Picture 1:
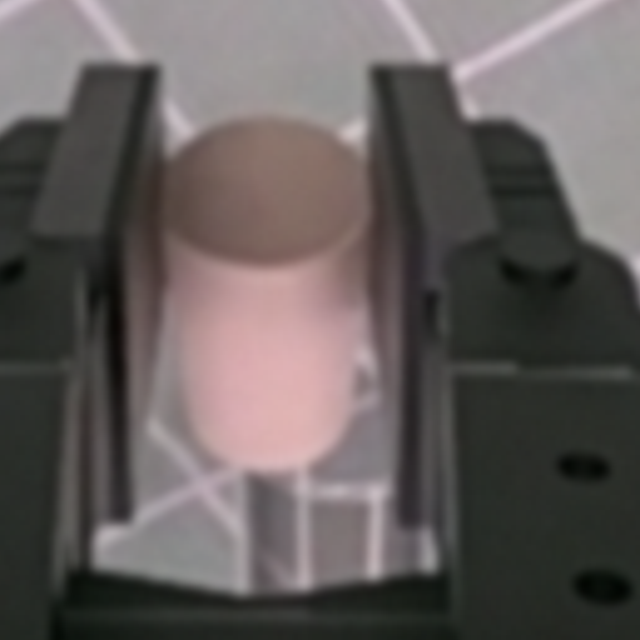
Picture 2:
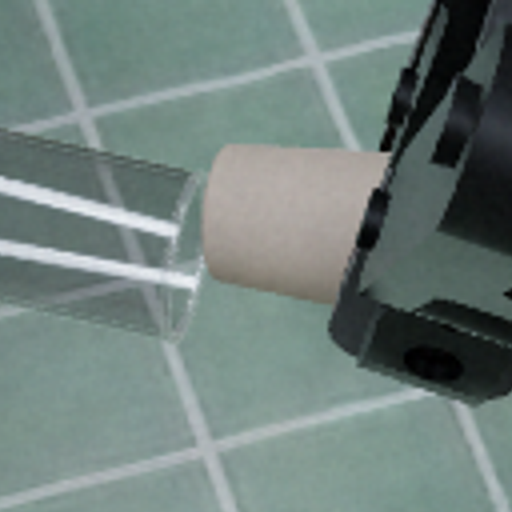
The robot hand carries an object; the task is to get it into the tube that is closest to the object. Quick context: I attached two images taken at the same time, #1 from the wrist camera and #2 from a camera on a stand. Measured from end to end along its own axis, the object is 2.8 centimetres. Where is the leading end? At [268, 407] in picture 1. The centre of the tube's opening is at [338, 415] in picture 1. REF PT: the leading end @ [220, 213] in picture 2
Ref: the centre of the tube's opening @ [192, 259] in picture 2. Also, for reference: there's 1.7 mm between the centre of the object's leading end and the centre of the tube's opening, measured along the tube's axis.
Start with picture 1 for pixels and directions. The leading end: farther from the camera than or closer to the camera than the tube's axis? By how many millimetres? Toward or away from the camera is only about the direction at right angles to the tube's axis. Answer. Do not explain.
closer, 0.8 mm
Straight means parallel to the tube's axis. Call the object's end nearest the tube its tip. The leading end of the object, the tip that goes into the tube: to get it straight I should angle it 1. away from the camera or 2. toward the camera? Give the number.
2
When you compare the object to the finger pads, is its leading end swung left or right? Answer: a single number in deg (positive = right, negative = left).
0
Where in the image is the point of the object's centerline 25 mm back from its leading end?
[266, 211]
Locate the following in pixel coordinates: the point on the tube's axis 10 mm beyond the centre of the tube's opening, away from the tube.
[339, 331]
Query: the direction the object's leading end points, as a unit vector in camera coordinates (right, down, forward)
[0.03, 0.83, 0.56]
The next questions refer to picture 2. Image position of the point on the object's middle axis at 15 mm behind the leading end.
[345, 229]
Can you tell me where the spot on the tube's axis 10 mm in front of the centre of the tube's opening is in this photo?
[276, 278]
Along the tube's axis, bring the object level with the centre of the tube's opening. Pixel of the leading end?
[206, 209]
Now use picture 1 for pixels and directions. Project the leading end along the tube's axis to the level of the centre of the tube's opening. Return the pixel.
[268, 421]
